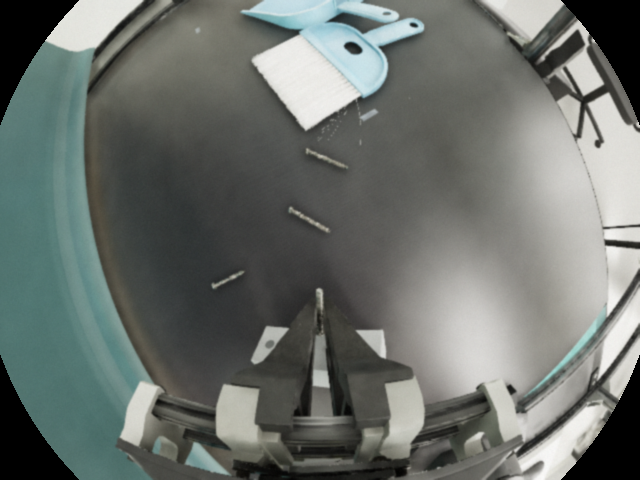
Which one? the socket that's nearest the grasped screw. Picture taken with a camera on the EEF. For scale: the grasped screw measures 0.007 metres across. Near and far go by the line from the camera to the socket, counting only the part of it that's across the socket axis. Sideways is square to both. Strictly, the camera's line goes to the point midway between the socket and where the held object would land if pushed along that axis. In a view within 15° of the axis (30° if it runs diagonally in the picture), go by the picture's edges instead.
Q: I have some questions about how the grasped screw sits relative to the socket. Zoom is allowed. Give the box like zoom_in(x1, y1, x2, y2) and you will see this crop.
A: zoom_in(270, 280, 370, 380)
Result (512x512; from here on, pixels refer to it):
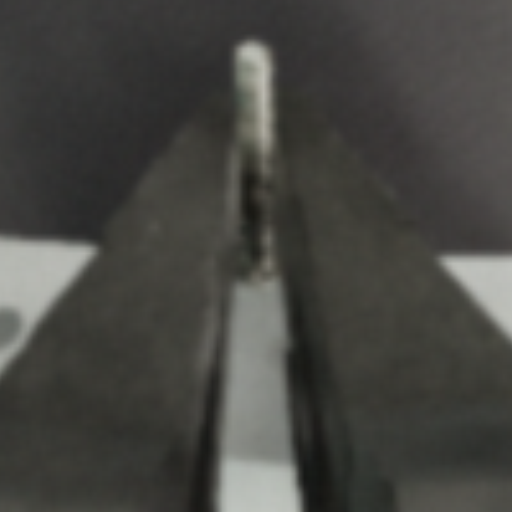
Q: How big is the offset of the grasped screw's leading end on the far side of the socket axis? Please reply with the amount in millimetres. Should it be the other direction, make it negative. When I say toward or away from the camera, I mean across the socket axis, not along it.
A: 4.4
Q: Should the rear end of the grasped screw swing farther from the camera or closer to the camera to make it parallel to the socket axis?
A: Farther
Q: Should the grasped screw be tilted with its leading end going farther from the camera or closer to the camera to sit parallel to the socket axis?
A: Closer
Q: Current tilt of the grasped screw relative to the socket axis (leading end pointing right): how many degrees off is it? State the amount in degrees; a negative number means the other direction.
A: -14
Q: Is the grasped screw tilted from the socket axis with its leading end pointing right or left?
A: Left
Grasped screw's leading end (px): (257, 273)
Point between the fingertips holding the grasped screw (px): (255, 156)
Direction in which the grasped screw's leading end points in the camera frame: [0.01, 0.84, 0.55]
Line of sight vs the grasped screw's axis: 34°
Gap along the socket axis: 15.3 mm
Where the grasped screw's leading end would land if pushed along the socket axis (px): (287, 331)
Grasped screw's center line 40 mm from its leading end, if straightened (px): (157, 73)
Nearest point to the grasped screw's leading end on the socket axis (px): (263, 300)
